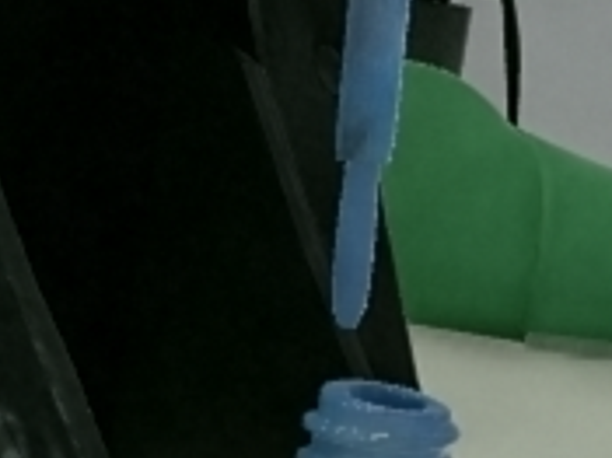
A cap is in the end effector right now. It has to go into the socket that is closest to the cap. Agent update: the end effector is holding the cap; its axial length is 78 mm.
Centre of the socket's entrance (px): (387, 398)
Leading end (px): (346, 326)
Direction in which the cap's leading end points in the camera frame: [-0.11, 0.96, 0.28]
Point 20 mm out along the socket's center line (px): (433, 146)
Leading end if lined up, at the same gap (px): (394, 358)
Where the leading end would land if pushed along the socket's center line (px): (340, 364)
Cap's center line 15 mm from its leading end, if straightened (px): (377, 147)

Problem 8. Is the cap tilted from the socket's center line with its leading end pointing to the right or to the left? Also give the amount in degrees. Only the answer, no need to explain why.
4° right

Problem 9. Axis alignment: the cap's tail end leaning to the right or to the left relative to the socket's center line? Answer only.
Left

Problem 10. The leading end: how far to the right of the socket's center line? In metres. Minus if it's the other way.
-0.0043

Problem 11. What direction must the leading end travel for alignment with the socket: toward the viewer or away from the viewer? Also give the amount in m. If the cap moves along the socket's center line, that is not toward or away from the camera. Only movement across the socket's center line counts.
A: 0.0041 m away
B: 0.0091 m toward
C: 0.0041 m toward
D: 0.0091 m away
B

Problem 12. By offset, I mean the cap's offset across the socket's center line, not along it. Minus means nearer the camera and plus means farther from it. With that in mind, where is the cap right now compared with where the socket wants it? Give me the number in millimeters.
+9.1 mm
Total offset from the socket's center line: 0.0101 m
